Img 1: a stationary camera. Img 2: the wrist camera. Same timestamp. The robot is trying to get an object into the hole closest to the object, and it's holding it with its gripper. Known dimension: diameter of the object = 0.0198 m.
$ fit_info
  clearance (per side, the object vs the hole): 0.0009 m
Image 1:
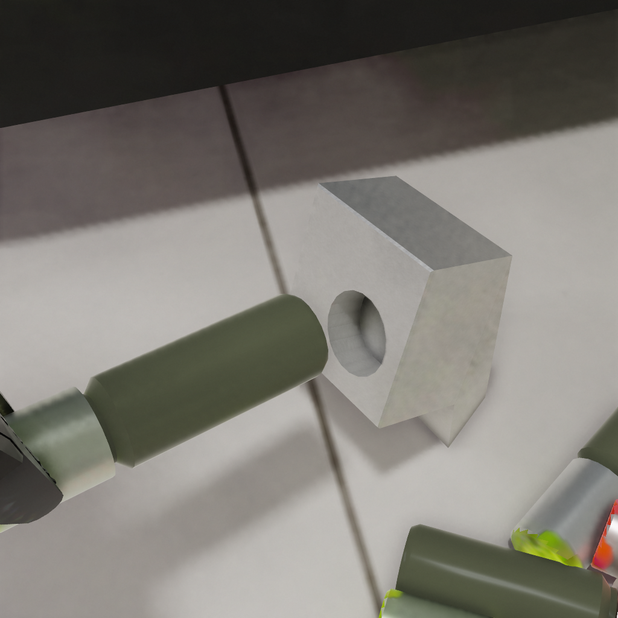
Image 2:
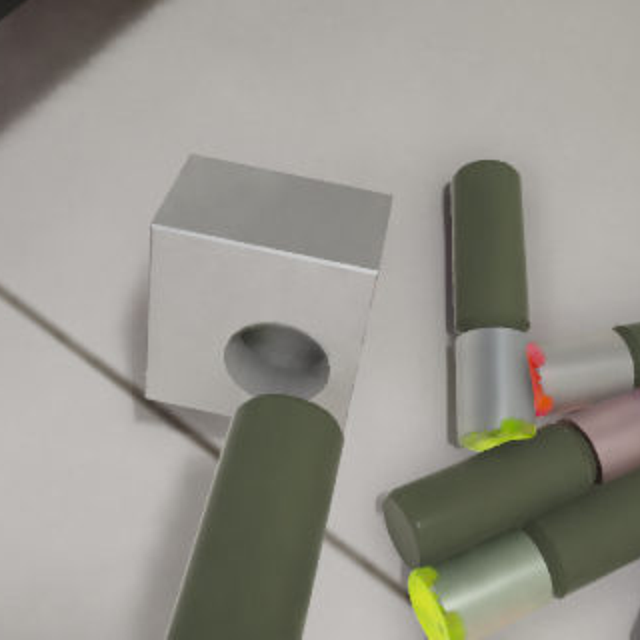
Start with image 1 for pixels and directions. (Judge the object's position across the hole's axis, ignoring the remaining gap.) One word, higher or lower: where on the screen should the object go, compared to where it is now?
lower

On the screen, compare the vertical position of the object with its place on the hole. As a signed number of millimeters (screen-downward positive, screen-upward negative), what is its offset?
-3.0 mm

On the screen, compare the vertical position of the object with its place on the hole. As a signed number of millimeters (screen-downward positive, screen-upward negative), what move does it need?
+3.0 mm

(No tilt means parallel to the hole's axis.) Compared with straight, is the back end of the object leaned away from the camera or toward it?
Away from the camera

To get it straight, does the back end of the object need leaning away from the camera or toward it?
Toward the camera

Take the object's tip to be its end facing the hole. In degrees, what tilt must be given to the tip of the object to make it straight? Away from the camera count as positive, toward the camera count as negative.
+11.2°

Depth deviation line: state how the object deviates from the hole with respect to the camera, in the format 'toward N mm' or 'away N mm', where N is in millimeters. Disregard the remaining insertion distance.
toward 11.0 mm

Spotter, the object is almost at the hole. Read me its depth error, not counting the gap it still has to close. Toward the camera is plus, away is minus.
+11.0 mm

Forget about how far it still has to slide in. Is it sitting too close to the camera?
Yes

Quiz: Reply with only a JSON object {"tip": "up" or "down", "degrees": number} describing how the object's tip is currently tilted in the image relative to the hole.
{"tip": "up", "degrees": 11.3}

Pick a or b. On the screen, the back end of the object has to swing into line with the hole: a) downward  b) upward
b
